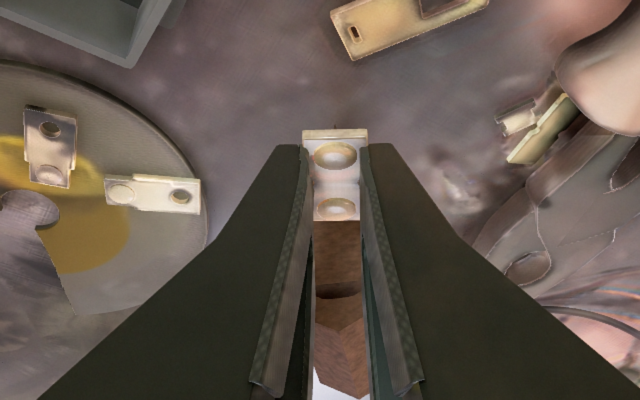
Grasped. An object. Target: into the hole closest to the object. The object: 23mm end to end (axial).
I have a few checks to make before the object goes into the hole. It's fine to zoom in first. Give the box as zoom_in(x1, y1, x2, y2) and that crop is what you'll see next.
zoom_in(240, 50, 560, 370)
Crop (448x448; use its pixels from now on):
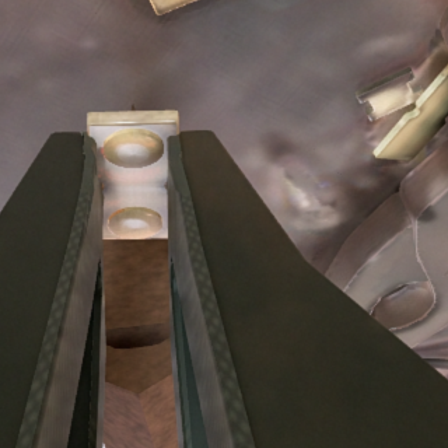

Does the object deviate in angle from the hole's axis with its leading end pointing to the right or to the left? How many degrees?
Left, 7°

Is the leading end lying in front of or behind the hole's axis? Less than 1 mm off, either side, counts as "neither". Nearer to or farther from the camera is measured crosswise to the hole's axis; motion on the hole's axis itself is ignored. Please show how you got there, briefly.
Leading end at (135, 237), hole at (137, 336)
Gap along the axis ≈ 24.9 mm
Pushed straight in, it lands at (165, 355)
Its miss has a component of 25.4 px toward the viewer
Scale that way ≈ 5.58 px/mm
Offset = 25.4 / 5.58 = 4.6 mm
Final answer: In front

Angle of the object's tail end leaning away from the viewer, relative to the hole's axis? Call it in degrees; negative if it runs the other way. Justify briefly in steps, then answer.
Leading end at (135, 237)
20 mm back along its center line: (133, 139)
If it were straight, that would be at (104, 115)
The difference has a component of 26.3 px toward the viewer
At about 5.9 px/mm, that's 26.3 / 5.9 = 4.5 mm
Its tail end leans asin(4.5 / 20) = 13° that way, so its leading end points away from the viewer
Final answer: -13

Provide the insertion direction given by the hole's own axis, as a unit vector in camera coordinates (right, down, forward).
[0.19, 0.69, 0.70]

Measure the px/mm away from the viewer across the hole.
5.5

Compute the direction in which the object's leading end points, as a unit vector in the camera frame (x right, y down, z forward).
[0.03, 0.55, 0.84]

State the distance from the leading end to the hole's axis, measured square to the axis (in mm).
5.6 mm
